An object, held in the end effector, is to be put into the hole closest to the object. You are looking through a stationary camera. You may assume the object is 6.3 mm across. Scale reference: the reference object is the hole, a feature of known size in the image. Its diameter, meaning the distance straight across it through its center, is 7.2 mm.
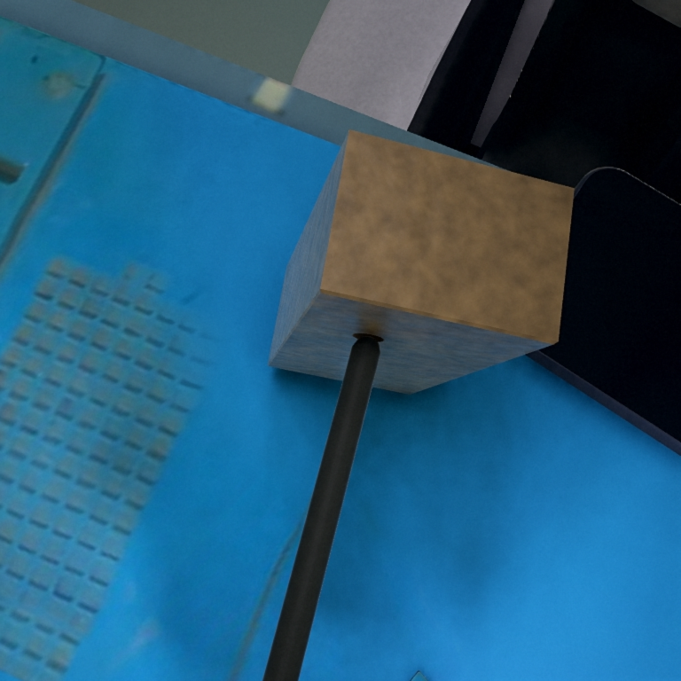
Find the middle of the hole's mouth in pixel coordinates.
[368, 337]
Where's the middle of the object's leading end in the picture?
[369, 338]
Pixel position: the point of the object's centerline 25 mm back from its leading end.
[341, 447]
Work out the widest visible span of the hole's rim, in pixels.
33
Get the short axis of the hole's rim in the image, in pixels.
7
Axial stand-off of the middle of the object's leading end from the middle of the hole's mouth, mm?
0.5 mm
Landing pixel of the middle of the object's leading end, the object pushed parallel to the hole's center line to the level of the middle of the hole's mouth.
[369, 335]
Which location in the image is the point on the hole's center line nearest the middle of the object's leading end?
[367, 340]
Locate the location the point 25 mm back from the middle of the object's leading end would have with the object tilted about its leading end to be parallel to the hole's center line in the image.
[350, 452]
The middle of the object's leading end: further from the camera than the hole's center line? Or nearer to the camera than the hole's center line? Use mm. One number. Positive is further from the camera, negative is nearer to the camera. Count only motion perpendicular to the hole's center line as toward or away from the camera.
-2.3
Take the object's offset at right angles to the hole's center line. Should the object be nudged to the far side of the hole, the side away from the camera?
Yes
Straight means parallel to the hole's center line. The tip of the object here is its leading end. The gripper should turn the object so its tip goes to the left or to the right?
So the tip goes to the left.
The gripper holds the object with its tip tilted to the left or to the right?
The tip is tilted to the right.
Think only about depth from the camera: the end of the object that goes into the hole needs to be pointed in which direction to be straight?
Toward the camera
